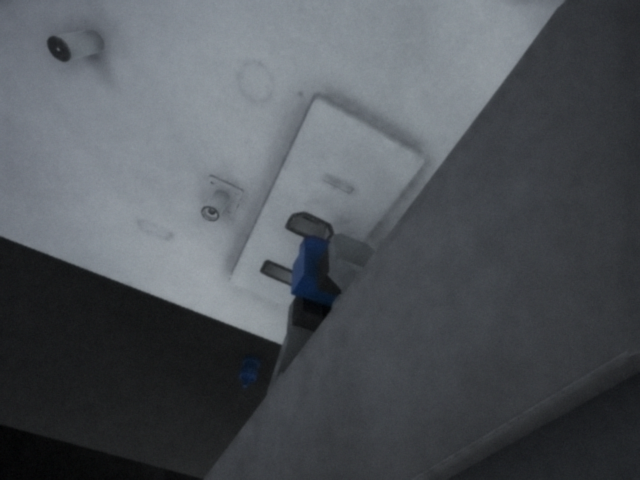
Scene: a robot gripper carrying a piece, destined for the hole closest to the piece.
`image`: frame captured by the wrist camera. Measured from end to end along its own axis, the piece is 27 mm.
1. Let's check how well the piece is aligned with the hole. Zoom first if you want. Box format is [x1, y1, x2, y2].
[270, 180, 420, 330]
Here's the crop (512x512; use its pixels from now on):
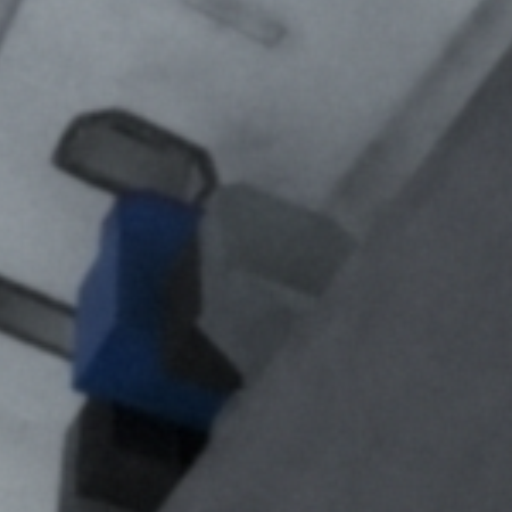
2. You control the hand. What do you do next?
Swing the piece's back end 7 deg to the left, pivoting on its leading end. Move the piece 6.3 mm to the left and 4.1 mm further from the camera. Then slide it straight in.
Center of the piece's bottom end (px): (177,224)
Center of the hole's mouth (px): (141,164)
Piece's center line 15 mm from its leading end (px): (178,308)
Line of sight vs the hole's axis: 37 deg
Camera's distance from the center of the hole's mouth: 15.9 cm
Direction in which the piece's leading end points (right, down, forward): [-0.01, -0.65, 0.76]
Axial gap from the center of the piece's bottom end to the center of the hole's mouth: 16.6 mm
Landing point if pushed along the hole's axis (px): (190,150)
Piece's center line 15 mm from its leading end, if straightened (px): (163,304)
